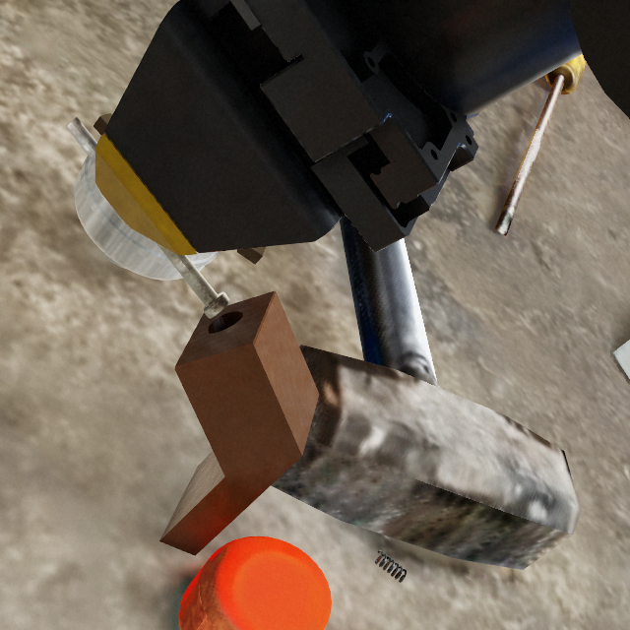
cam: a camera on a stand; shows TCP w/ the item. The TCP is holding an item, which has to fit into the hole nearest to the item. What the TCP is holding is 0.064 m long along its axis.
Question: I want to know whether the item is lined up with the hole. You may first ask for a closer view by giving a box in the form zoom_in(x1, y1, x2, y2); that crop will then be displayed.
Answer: zoom_in(140, 230, 300, 390)
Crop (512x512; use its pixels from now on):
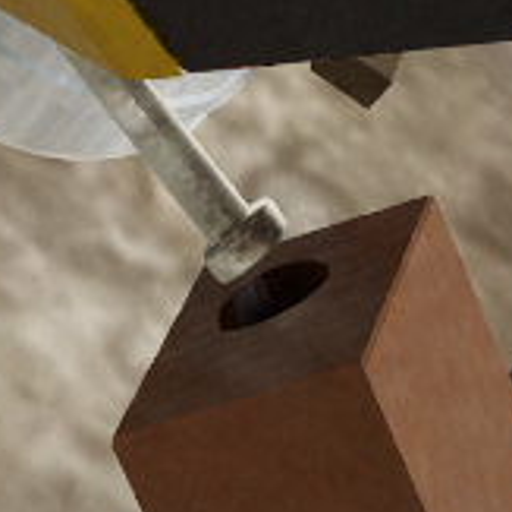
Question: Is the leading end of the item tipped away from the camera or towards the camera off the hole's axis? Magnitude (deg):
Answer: towards, 5°
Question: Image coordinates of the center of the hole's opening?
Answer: (273, 292)
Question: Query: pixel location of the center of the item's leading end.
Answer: (256, 251)
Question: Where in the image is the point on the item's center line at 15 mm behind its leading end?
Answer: (150, 116)
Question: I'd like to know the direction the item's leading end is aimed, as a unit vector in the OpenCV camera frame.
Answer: [0.59, 0.77, 0.27]
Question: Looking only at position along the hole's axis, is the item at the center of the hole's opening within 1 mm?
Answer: no
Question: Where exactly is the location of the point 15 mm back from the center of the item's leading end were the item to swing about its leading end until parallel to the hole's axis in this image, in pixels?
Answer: (188, 97)
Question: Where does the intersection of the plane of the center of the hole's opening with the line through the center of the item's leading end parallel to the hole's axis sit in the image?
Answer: (274, 292)
